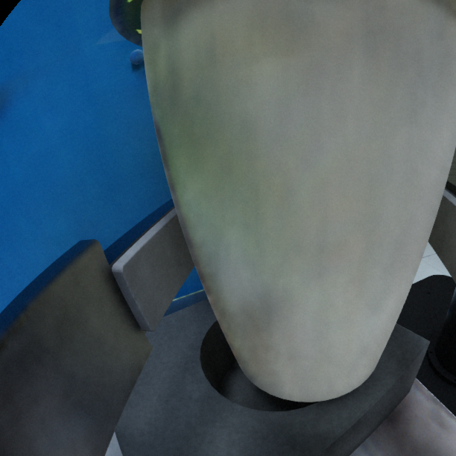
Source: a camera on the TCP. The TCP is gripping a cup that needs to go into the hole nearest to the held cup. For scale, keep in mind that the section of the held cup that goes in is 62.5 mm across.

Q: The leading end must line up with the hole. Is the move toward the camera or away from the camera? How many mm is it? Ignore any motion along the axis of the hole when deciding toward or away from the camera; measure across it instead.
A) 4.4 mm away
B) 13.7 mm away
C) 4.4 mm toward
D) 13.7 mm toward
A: A
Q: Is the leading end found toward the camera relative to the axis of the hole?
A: yes
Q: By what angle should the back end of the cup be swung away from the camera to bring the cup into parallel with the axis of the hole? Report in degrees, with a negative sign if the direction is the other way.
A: 1
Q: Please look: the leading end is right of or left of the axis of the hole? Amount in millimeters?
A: right, 11.8 mm
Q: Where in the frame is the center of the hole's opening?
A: [277, 342]
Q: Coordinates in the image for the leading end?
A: [307, 343]
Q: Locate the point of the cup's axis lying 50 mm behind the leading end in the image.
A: [307, 218]
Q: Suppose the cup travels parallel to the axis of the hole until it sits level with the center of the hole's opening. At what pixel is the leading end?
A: [307, 349]
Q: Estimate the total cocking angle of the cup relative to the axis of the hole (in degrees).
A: 1 degree
